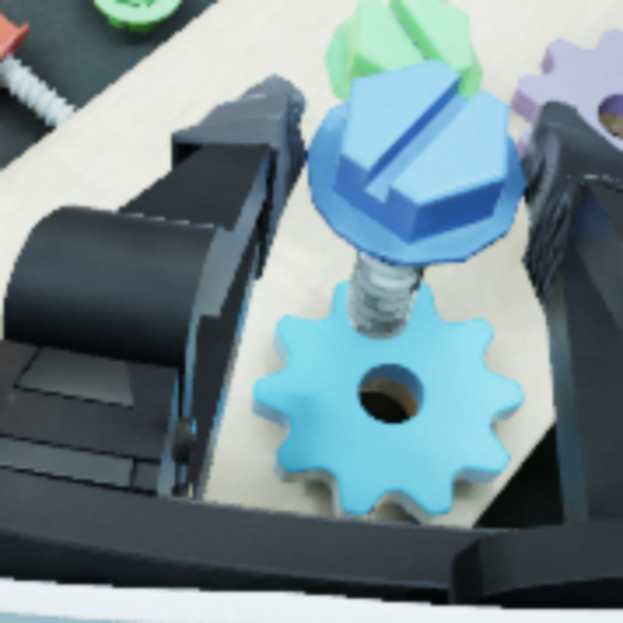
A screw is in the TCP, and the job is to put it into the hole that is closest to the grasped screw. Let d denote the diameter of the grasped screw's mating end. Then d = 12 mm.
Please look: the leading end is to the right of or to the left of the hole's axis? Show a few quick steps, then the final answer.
Leading end at (378, 316), hole at (391, 393)
Gap along the axis ≈ 28.7 mm
Pushed straight in, it lands at (357, 372)
Its miss has a component of 39.7 px left
Scale that way ≈ 5.04 px/mm
Offset = 39.7 / 5.04 = 7.9 mm
Final answer: left
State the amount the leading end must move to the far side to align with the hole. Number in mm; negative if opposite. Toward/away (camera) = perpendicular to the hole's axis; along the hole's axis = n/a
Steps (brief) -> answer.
Leading end at (378, 316), hole at (391, 393)
Gap along the axis ≈ 28.7 mm
Pushed straight in, it lands at (357, 372)
Its miss has a component of 7.3 px to the far side
Scale that way ≈ 4.47 px/mm
Offset = 7.3 / 4.47 = 1.6 mm
Final answer: -1.6
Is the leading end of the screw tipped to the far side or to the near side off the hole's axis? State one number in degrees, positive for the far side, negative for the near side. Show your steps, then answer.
Leading end at (378, 316)
50 mm back along its center line: (421, 164)
If it were straight, that would be at (427, 183)
The difference has a component of 16.0 px to the far side
At about 5.53 px/mm, that's 16.0 / 5.53 = 2.9 mm
Its back end leans asin(2.9 / 50) = 3° that way, so its leading end points to the near side
Final answer: -3
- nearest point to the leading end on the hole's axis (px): (416, 339)
